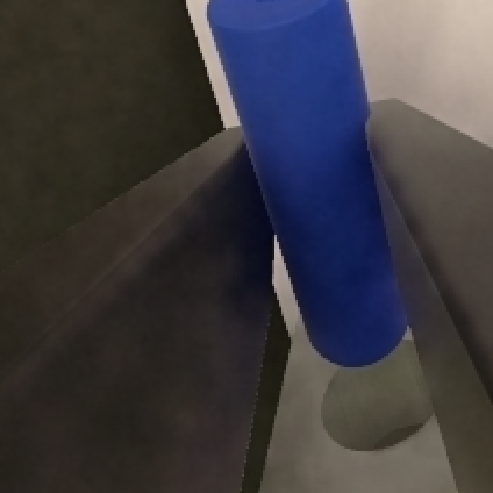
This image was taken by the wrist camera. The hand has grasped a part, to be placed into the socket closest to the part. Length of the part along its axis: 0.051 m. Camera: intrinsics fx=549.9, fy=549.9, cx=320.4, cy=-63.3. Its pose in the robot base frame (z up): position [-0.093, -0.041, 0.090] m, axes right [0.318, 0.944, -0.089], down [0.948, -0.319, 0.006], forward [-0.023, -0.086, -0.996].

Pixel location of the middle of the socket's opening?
[381, 389]

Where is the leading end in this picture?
[357, 312]

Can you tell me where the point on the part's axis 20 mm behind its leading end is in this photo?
[329, 203]

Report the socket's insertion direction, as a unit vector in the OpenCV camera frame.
[0.32, 0.95, -0.02]

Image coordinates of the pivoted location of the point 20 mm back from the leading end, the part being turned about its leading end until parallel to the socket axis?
[310, 170]

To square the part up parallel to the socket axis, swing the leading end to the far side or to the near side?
near side

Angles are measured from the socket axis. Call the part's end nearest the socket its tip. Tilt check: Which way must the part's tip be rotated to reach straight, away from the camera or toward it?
The tip must be rotated 23° toward the camera.

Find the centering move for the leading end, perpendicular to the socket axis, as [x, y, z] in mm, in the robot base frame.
[0.0, -0.2, 0.1]

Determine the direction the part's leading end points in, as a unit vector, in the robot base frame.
[0.92, -0.13, -0.37]

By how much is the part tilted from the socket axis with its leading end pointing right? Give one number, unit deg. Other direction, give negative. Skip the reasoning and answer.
-2

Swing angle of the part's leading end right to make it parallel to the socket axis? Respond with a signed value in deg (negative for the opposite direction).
+2
